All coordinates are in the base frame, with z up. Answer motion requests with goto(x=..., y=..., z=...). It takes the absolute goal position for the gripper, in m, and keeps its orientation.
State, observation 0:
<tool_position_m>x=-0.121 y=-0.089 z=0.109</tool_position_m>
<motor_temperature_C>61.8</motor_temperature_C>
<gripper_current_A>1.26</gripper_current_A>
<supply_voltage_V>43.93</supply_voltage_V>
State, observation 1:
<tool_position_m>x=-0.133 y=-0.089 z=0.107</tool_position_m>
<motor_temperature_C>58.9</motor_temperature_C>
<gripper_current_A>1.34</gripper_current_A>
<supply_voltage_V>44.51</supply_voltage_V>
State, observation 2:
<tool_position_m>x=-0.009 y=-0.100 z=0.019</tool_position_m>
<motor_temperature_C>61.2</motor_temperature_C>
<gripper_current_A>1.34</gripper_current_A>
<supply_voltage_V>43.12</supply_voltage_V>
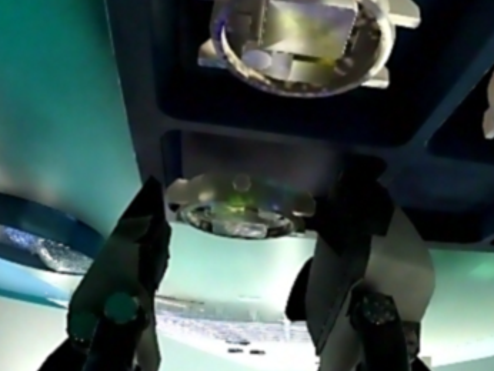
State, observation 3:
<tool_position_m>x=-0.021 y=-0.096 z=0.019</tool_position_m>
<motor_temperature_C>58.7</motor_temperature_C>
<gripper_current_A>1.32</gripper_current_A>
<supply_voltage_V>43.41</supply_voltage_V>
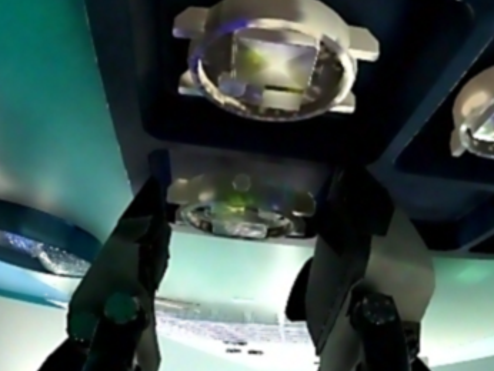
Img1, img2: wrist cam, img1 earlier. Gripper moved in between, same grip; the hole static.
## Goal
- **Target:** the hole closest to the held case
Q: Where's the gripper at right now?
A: x=-0.021 y=-0.096 z=0.019
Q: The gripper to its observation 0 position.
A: goto(x=-0.121, y=-0.089, z=0.109)
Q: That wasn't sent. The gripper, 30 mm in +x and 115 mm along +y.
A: goto(x=0.009, y=0.019, z=0.019)
